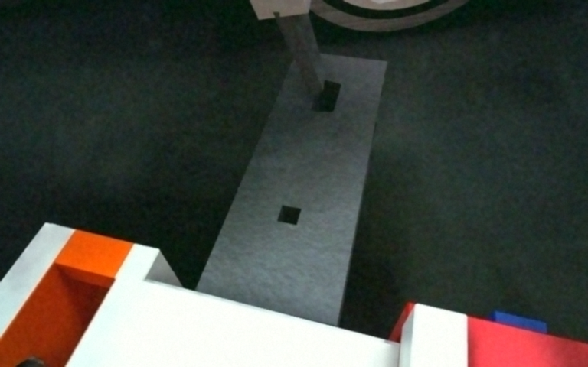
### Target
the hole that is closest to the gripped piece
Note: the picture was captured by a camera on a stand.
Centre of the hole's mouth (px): x=326, y=96
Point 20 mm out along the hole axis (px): x=329, y=36
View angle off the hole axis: 50°
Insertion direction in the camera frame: [0.03, 0.61, 0.79]
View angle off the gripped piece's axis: 41°
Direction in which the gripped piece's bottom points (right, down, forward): [0.28, 0.41, 0.87]
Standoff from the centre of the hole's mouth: 4.1 mm
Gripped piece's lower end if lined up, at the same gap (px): x=327, y=85
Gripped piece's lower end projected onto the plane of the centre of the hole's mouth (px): x=318, y=95
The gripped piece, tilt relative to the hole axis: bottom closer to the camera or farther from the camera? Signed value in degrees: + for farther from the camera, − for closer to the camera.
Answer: 13
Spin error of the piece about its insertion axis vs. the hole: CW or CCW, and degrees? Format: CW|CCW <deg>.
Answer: CCW 5
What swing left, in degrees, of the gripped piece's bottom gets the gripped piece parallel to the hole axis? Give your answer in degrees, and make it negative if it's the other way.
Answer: 14
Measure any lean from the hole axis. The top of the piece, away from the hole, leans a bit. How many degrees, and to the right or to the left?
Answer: 14° to the left
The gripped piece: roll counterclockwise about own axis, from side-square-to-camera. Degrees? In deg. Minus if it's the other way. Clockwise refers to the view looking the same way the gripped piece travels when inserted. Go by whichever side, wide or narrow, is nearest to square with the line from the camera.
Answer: -22
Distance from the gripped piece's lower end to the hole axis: 2.6 mm
